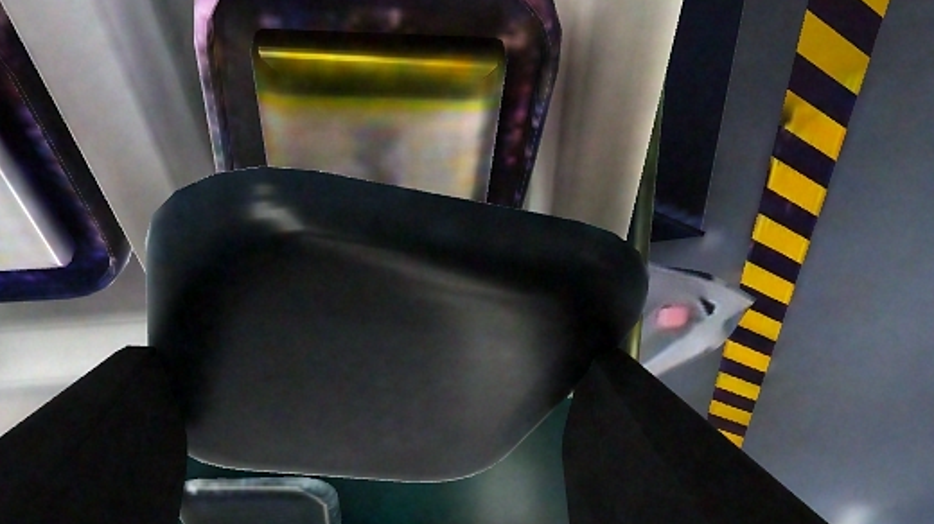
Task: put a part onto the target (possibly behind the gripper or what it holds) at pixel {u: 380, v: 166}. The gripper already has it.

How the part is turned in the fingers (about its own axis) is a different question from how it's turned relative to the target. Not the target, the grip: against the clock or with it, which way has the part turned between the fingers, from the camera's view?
with

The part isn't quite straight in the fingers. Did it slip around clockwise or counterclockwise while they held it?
It slipped around clockwise, 14 degrees.

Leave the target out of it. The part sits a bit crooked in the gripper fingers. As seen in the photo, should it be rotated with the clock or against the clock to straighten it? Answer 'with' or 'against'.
against

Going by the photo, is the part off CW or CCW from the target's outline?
It's off 14° CW.

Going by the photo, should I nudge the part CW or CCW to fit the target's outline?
Nudge it 14° CCW.

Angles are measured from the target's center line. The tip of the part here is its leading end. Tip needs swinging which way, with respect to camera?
Away from the camera.

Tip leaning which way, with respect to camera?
Toward the camera.
